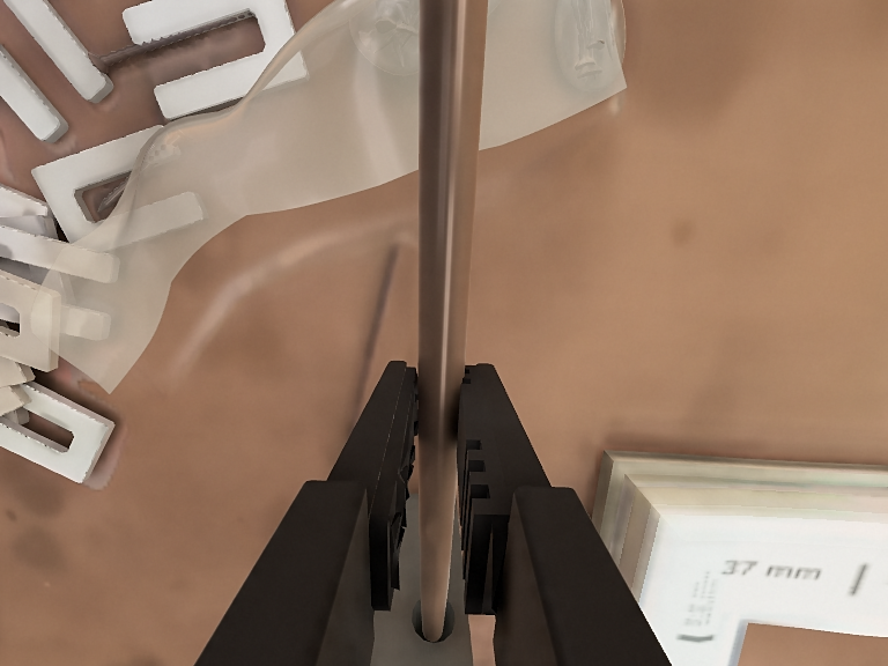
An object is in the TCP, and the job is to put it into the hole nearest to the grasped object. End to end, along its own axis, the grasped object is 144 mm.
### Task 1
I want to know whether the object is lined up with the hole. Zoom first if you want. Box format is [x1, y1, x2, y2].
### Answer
[290, 476, 480, 666]
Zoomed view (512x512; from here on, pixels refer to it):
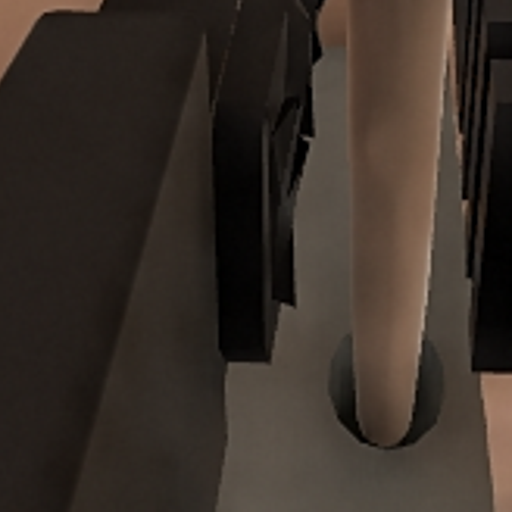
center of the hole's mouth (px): (385, 380)
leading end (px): (384, 420)
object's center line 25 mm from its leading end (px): (389, 251)
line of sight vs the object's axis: 28°
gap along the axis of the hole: 2.2 mm
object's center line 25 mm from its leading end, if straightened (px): (394, 221)
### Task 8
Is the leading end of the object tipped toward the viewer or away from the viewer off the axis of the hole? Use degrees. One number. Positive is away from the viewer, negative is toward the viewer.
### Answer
7
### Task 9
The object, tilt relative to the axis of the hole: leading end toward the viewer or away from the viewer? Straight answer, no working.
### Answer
away
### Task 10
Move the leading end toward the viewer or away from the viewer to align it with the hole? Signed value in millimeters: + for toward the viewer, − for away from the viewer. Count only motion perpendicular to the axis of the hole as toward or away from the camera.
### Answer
-5.4
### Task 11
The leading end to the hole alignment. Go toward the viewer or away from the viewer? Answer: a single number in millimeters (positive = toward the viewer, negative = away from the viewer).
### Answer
-5.4
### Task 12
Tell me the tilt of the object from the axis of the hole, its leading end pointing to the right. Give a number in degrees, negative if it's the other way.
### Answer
1
